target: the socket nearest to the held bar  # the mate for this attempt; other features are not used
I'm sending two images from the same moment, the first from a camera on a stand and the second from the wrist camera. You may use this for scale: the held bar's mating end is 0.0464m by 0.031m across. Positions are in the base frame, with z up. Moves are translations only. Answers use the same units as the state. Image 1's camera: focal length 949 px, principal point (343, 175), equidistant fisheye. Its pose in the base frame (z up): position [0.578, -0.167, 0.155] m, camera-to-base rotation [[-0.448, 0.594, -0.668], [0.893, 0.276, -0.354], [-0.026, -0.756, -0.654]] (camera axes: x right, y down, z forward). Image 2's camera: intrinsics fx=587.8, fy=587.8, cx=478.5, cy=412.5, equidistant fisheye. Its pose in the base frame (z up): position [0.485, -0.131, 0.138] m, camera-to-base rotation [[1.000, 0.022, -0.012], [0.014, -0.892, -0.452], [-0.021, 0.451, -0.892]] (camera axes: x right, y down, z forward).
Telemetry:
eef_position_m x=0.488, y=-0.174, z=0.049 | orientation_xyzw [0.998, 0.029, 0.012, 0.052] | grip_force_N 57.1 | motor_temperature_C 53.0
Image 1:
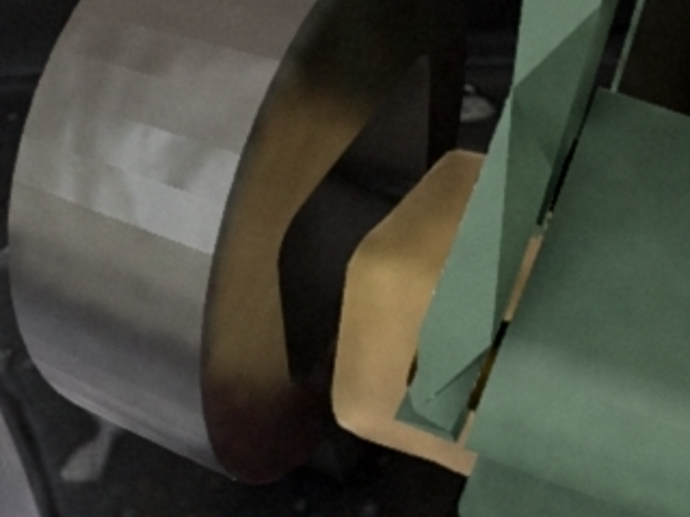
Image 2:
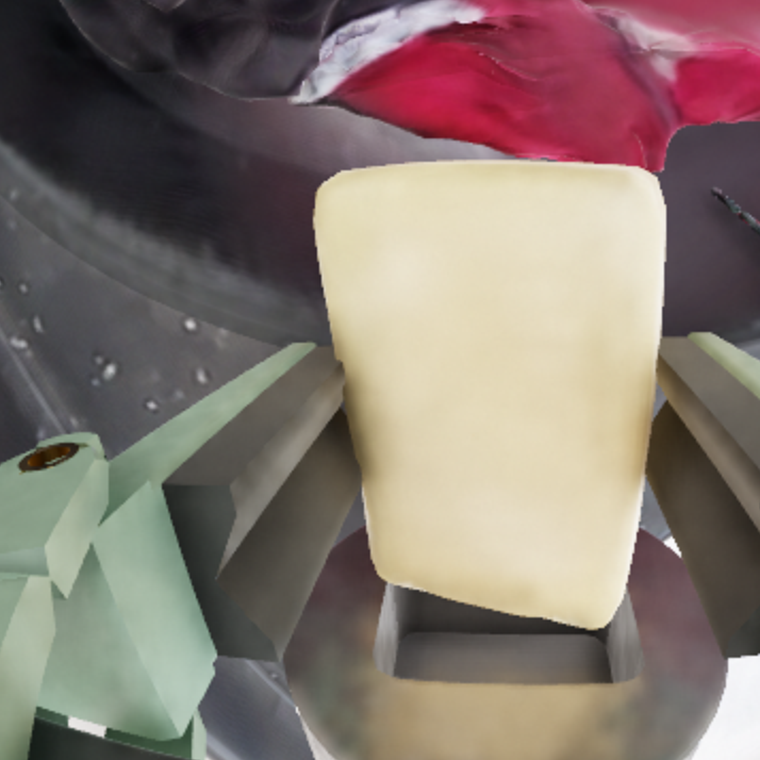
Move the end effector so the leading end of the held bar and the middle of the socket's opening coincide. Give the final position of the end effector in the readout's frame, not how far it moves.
x=0.488, y=-0.178, z=0.059
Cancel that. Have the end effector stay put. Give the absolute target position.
x=0.488, y=-0.174, z=0.049
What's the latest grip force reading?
57.1 N
